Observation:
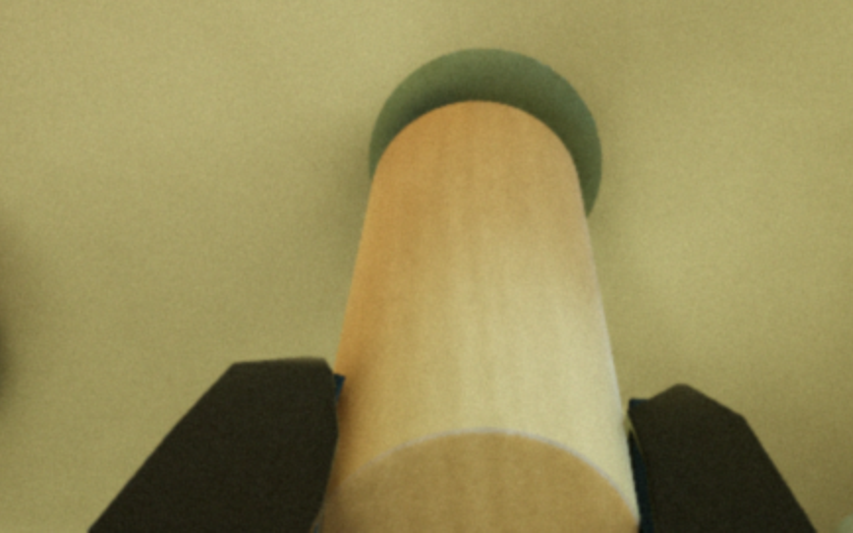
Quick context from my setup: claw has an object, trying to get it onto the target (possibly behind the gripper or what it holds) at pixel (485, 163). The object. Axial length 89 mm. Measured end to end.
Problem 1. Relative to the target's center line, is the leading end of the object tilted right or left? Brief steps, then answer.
Leading end at (476, 197)
50 mm back along its center line: (475, 364)
If it were straight, that would be at (423, 306)
The difference has a component of 49.1 px right
At about 9.39 px/mm, that's 49.1 / 9.39 = 5.2 mm
Its rear end leans asin(5.2 / 50) = 6° that way, so its leading end points left
=> Left

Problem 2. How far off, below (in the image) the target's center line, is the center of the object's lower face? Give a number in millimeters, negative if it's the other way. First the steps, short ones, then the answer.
Leading end at (476, 197), target at (485, 163)
Gap along the axis ≈ 6.7 mm
Pushed straight on, it lands at (482, 187)
Its miss has a component of 23.7 px toward the bottom of the picture
Scale that way ≈ 6.69 px/mm
Offset = 23.7 / 6.69 = 3.5 mm
=> +3.5

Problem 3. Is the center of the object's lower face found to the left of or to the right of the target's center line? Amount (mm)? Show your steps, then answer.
Leading end at (476, 197), target at (485, 163)
Gap along the axis ≈ 6.7 mm
Pushed straight on, it lands at (482, 187)
Its miss has a component of 4.4 px left
Scale that way ≈ 6.88 px/mm
Offset = 4.4 / 6.88 = 0.6 mm
=> Left, 0.6 mm

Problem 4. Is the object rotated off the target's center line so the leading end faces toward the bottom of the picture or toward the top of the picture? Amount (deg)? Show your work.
Leading end at (476, 197)
50 mm back along its center line: (475, 364)
If it were straight, that would be at (423, 306)
The difference has a component of 61.7 px toward the bottom of the picture
At about 8.97 px/mm, that's 61.7 / 8.97 = 6.9 mm
Its rear end leans asin(6.9 / 50) = 8° that way, so its leading end points toward the top of the picture
=> Up, 8 deg

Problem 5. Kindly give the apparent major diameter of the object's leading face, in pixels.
209 px

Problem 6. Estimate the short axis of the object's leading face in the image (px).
191 px

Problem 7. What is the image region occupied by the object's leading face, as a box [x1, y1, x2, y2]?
[371, 100, 579, 291]

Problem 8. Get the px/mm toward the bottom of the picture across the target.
6.7

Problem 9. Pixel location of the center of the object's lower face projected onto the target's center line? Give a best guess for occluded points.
(480, 173)
